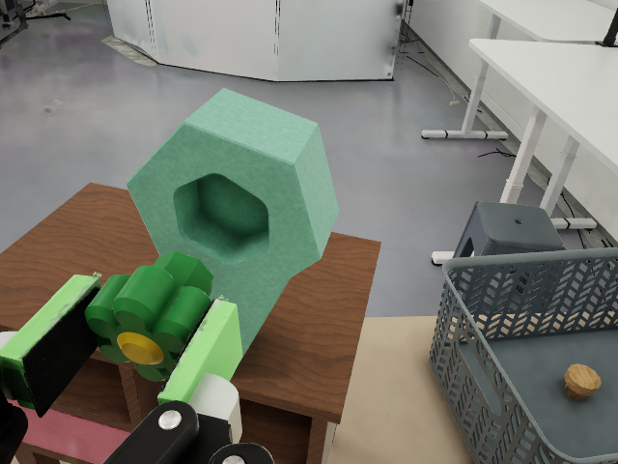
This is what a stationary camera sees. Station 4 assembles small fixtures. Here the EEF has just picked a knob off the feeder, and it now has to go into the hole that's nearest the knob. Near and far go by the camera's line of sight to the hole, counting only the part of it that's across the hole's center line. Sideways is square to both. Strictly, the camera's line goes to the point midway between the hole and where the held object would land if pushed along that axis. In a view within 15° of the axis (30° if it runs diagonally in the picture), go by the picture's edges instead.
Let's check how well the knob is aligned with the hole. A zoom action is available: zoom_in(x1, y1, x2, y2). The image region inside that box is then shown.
zoom_in(80, 70, 400, 390)
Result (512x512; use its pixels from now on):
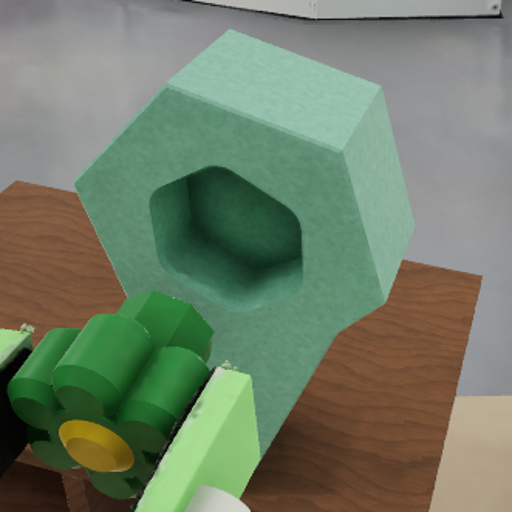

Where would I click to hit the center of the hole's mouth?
(226, 243)

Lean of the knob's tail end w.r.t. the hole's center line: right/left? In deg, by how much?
3° right

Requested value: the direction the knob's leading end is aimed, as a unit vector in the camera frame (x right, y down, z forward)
[0.24, -0.63, 0.74]

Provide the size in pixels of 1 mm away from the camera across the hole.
3.1

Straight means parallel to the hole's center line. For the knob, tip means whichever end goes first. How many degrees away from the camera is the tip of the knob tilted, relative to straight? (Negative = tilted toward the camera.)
-5°

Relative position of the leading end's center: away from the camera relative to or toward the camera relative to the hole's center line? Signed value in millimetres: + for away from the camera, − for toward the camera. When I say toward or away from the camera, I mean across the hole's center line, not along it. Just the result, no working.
1.8

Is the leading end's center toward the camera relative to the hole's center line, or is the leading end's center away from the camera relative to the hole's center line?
away

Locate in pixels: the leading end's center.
(169, 327)
